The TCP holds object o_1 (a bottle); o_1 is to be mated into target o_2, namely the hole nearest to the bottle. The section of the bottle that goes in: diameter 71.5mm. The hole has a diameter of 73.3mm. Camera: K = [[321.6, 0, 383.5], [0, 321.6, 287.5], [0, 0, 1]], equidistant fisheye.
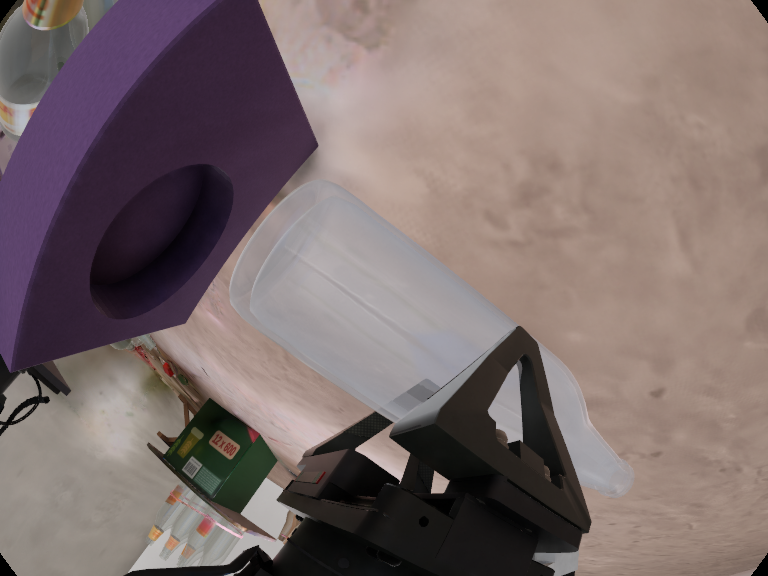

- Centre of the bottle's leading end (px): (276, 240)
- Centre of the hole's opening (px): (167, 247)
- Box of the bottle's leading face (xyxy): [226, 178, 321, 300]
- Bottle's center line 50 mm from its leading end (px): (366, 307)
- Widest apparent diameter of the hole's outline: 187 px
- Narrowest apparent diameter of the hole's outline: 97 px
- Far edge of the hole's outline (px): (200, 266)

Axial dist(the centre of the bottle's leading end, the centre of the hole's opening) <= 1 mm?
No
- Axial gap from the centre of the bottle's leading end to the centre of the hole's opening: 26 mm
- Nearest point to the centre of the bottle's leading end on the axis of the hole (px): (209, 290)
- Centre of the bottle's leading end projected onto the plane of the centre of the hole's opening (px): (237, 206)

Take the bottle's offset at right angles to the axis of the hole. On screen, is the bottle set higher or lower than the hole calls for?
higher

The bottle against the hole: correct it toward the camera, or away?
toward the camera

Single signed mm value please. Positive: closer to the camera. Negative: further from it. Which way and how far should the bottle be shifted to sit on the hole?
24

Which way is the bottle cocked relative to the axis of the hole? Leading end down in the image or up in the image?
Down

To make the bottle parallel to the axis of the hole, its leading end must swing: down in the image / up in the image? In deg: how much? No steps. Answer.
Up, 3.1°

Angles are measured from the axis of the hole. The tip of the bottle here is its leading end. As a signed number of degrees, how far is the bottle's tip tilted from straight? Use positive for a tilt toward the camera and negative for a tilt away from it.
+1.9°
